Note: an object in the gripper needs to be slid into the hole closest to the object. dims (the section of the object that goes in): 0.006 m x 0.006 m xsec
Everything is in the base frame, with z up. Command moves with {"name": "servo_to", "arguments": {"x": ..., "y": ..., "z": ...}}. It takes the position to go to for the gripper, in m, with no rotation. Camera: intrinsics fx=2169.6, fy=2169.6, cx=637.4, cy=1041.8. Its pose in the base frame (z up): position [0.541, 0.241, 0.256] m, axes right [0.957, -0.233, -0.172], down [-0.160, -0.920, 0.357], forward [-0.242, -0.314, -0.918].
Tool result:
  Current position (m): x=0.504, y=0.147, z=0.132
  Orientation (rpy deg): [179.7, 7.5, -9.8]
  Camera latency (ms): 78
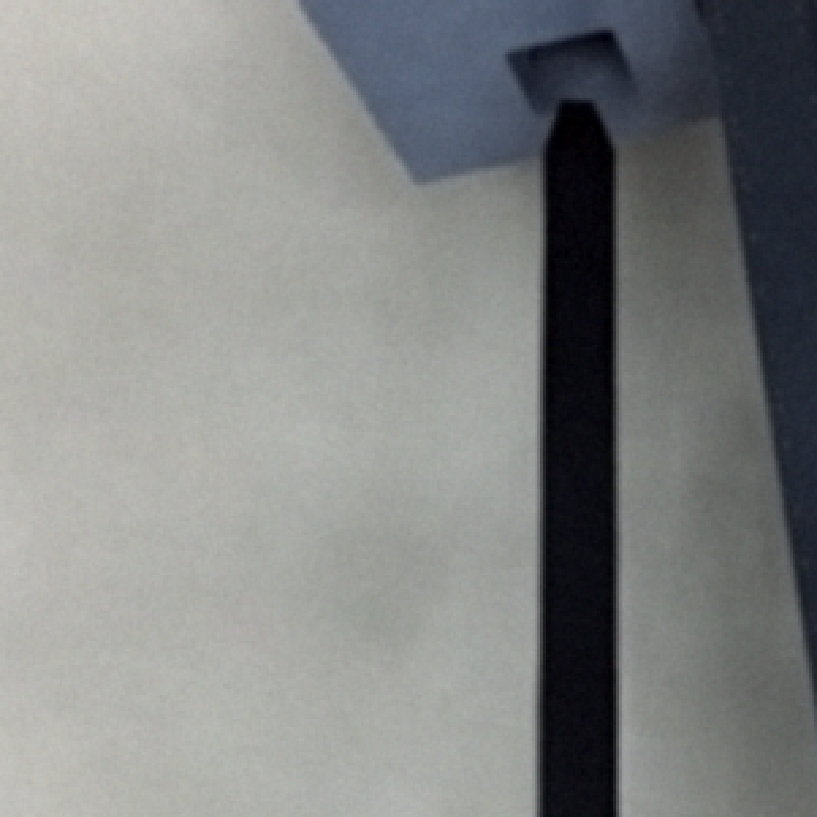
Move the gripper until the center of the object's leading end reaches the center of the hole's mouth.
{"name": "servo_to", "arguments": {"x": 0.505, "y": 0.150, "z": 0.133}}
